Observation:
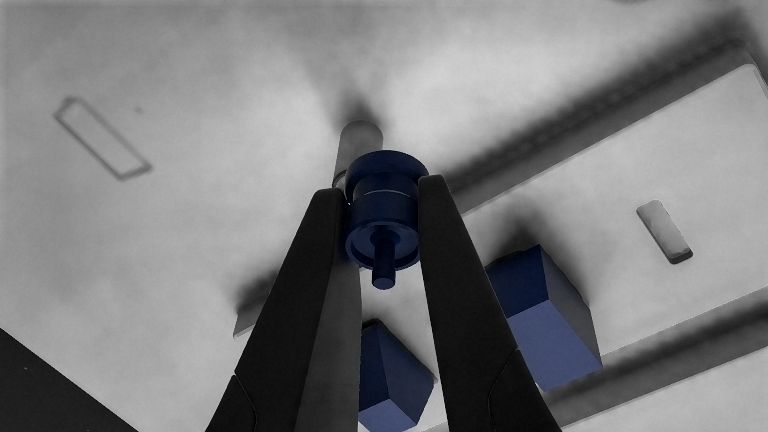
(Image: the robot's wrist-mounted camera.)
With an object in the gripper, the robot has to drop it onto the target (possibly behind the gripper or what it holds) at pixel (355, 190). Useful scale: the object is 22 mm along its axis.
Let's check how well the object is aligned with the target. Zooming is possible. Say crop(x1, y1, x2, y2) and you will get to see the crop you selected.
crop(280, 110, 490, 320)
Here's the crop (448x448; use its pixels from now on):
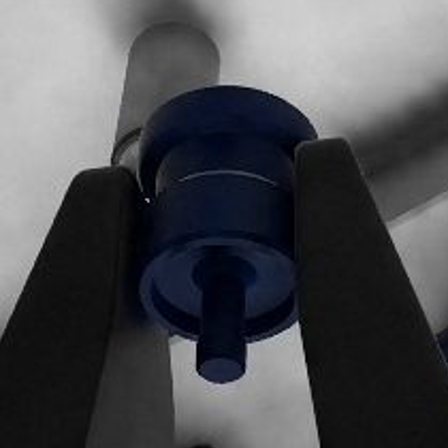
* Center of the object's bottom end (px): x=229, y=147
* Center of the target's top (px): x=160, y=170
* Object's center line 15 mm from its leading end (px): x=223, y=292
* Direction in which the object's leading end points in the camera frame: [0.03, -0.74, 0.67]
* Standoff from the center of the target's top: 2.0 mm
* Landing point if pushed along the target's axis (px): x=230, y=133

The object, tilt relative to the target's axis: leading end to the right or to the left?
Left

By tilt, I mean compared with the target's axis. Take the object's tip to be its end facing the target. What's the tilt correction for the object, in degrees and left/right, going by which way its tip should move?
2° right

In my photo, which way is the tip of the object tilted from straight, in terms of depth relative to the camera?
Toward the camera

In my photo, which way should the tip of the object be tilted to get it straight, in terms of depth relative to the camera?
Away from the camera

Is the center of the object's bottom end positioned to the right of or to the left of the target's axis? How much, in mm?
5.3 mm right

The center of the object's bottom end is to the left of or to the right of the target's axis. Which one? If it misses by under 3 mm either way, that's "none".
Right

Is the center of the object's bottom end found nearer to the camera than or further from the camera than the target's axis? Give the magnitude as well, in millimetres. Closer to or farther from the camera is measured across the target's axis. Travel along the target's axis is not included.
4.4 mm nearer
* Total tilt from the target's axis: 11°
